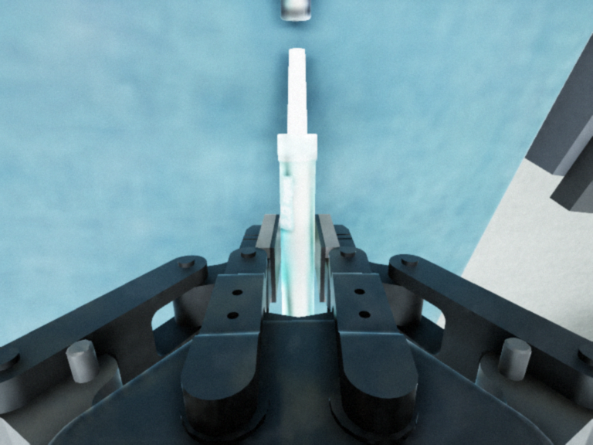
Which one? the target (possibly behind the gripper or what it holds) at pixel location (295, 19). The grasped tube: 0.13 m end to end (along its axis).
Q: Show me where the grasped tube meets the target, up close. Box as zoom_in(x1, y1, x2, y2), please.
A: zoom_in(220, 0, 370, 150)
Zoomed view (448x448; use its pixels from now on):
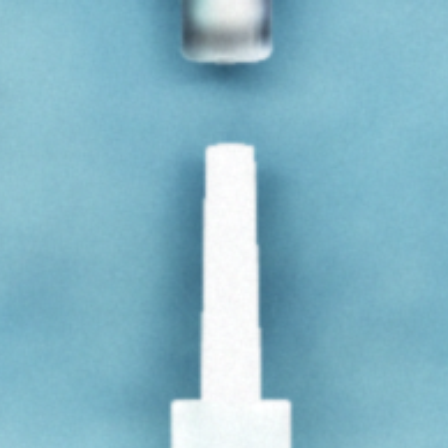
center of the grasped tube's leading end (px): (230, 148)
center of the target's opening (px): (226, 57)
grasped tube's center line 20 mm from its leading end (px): (230, 316)
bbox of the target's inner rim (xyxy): [188, 53, 264, 62]
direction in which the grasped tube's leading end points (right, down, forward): [0.00, -0.96, -0.27]
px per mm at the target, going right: 8.2
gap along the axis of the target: 9.8 mm
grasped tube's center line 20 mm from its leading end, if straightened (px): (229, 308)
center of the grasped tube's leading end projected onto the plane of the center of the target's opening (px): (230, 59)
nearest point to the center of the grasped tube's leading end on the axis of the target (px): (226, 145)
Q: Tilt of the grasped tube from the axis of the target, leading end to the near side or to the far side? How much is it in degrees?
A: 20° to the far side
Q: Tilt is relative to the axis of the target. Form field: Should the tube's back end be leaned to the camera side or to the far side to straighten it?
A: The back end should be leaned 20° to the far side.
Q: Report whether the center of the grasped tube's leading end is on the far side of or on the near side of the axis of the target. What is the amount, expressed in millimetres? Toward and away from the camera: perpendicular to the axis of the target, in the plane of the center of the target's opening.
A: Hard to tell from this view: somewhere between 9.0 mm to the near side and 1.0 mm to the far side. A closer look or another angle would help.
